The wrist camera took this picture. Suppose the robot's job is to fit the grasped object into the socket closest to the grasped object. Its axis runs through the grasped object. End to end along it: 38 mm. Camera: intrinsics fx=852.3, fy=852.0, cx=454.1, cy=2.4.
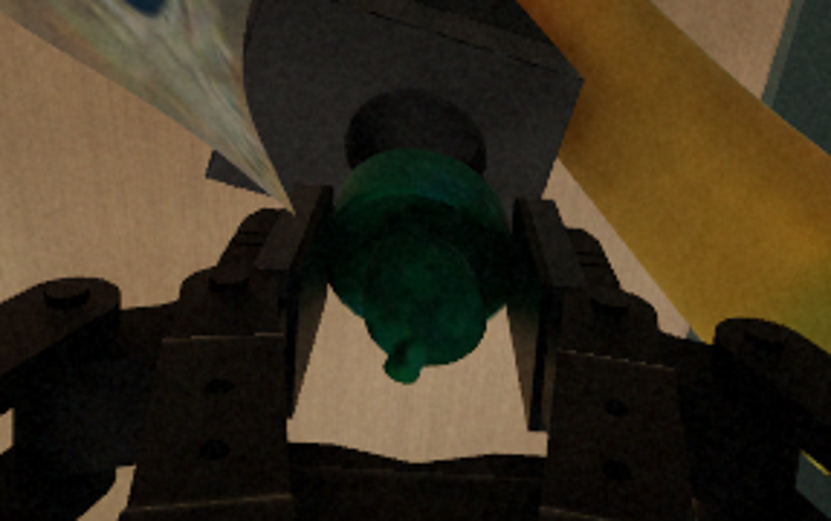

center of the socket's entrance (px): (416, 150)
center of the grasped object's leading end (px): (422, 221)
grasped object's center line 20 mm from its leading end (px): (423, 267)
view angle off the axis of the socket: 18.3 degrees
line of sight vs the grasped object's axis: 23.3 degrees
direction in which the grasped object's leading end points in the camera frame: [-0.05, -0.15, 0.99]
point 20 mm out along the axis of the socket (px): (417, 176)
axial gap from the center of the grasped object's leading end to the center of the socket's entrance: 56.9 mm
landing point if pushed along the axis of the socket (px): (419, 135)
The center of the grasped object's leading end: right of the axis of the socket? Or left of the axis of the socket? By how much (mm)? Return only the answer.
0.8 mm right
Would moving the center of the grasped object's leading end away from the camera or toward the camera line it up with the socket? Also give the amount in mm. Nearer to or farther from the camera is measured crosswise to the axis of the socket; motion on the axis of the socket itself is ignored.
4.1 mm away
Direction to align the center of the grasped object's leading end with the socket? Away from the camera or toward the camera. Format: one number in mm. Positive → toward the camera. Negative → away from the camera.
-4.1
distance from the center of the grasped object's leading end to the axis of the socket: 4.2 mm
